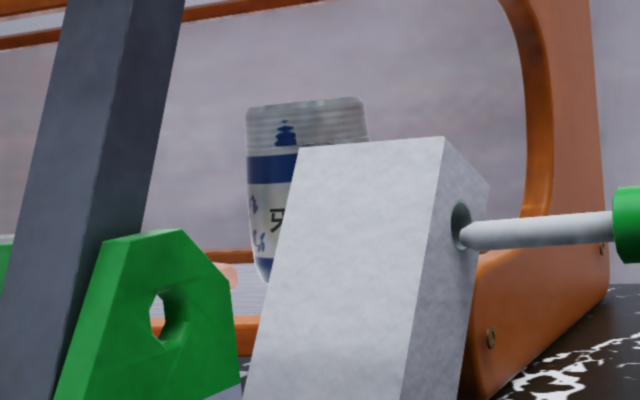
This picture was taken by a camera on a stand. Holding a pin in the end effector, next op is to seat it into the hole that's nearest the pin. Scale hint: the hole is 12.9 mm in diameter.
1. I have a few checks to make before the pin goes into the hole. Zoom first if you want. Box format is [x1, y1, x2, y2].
[420, 160, 580, 320]
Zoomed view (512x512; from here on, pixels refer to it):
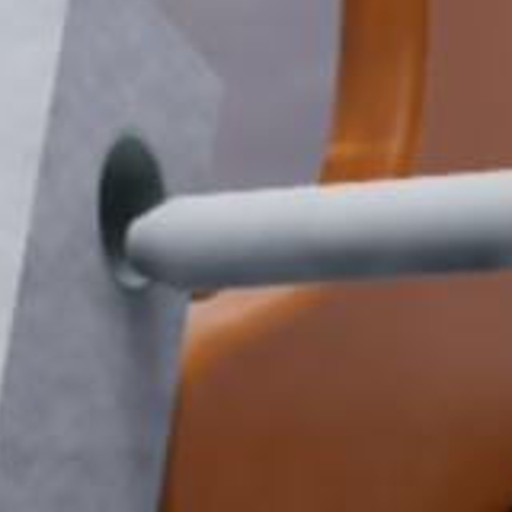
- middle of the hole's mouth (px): (132, 211)
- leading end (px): (133, 248)
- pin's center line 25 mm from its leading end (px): (423, 226)
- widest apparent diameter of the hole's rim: 151 px
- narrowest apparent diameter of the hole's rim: 67 px
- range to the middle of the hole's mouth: 31.3 cm
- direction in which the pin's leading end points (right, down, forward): [-0.90, 0.09, 0.44]
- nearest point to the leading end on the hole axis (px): (138, 211)
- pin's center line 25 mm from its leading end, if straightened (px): (412, 240)
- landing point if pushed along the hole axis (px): (127, 248)

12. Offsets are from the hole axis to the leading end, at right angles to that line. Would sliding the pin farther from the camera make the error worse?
No

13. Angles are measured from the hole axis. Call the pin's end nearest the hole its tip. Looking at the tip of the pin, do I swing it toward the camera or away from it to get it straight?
Away
